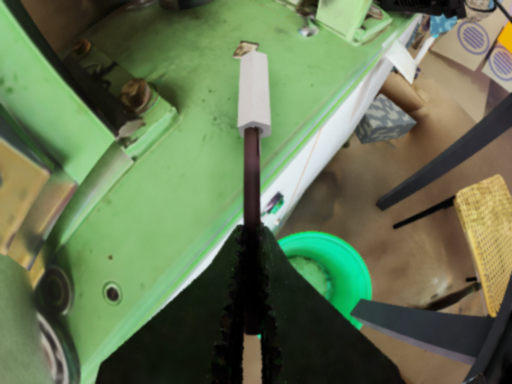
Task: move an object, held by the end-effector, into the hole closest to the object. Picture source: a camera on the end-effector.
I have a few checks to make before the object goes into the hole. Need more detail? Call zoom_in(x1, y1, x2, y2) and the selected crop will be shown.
zoom_in(220, 80, 320, 180)
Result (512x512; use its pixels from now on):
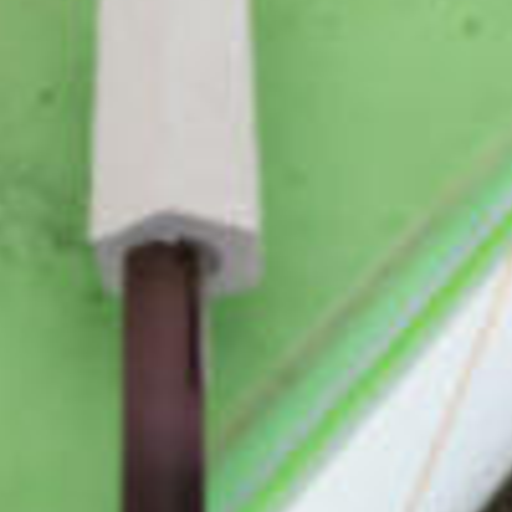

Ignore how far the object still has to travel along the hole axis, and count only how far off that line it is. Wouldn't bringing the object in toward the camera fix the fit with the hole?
No

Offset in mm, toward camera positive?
4 mm

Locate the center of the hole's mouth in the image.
x=178, y=261

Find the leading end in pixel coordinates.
x=161, y=260

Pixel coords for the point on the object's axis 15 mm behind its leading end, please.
x=162, y=403

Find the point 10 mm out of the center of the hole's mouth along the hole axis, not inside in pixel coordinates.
x=179, y=349

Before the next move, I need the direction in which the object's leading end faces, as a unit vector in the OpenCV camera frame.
[-0.01, -0.97, 0.26]

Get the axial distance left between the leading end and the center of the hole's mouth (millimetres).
2

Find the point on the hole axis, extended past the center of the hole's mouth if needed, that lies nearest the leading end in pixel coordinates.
x=179, y=281

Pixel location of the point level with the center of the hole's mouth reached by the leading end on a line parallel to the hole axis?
x=162, y=240
